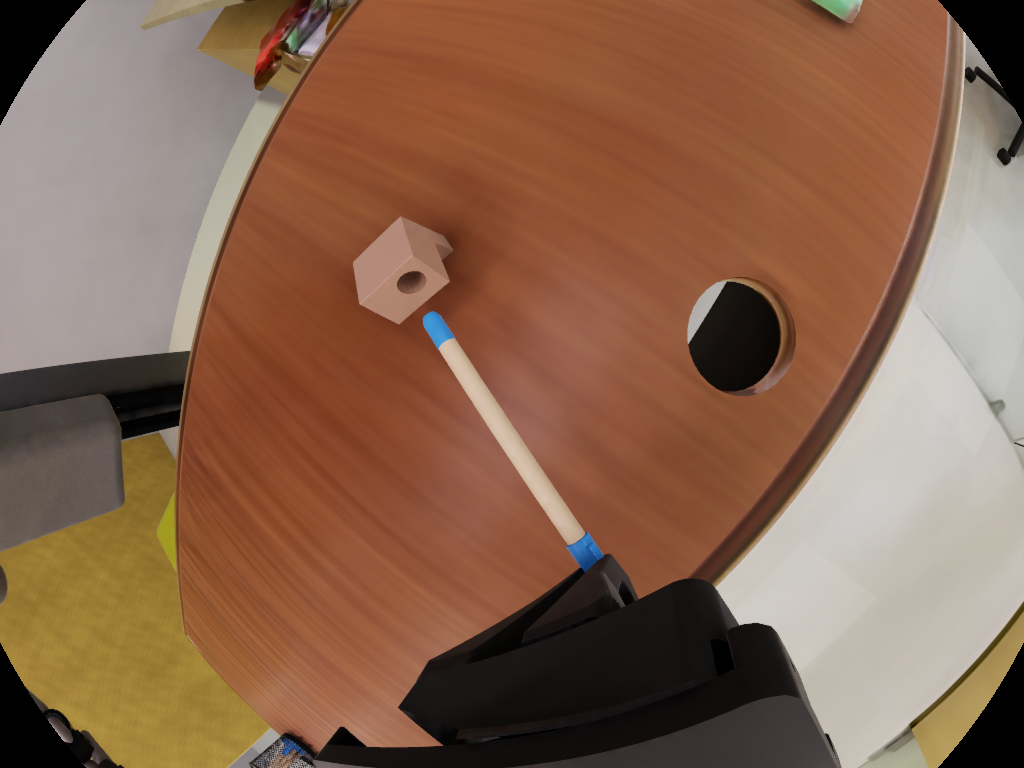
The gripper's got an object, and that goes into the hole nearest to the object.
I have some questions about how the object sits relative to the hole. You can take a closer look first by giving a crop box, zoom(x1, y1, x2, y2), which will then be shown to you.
zoom(350, 230, 500, 380)
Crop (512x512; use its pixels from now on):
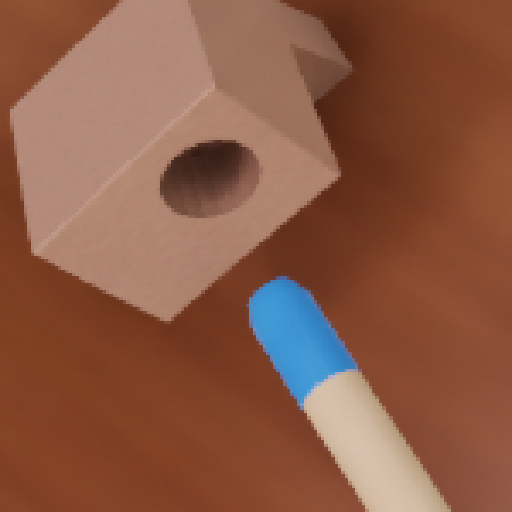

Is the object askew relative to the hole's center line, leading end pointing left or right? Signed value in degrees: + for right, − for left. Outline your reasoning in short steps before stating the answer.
Leading end at [270, 294]
20 mm back along its center line: [356, 429]
If it were straight, that would be at [314, 424]
The difference has a component of 39.7 px right
At about 9.0 px/mm, that's 39.7 / 9.0 = 4.4 mm
Its tail end leans asin(4.4 / 20) = 13° that way, so its leading end points left
Answer: -13

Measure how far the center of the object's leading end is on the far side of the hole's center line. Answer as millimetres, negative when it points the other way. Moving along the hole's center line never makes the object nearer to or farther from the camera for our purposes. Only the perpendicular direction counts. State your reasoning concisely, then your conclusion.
Leading end at [270, 294], hole at [210, 180]
Gap along the axis ≈ 22.9 mm
Pushed straight in, it lands at [228, 168]
Its miss has a component of 5.4 px closer to the camera
Scale that way ≈ 5.6 px/mm
Offset = 5.4 / 5.6 = 1.0 mm
Answer: -1.0

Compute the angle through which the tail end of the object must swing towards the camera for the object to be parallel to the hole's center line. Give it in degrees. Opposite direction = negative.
15

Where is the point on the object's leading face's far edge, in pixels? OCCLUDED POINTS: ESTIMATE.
[272, 307]

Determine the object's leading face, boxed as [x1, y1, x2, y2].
[244, 274, 296, 313]

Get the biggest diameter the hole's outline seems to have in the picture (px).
103 px

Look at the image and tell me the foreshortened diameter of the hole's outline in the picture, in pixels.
75 px

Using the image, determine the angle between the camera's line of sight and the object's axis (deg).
65 deg

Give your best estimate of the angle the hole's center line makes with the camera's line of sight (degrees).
43 deg

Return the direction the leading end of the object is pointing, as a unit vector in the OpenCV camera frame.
[-0.55, -0.81, 0.18]
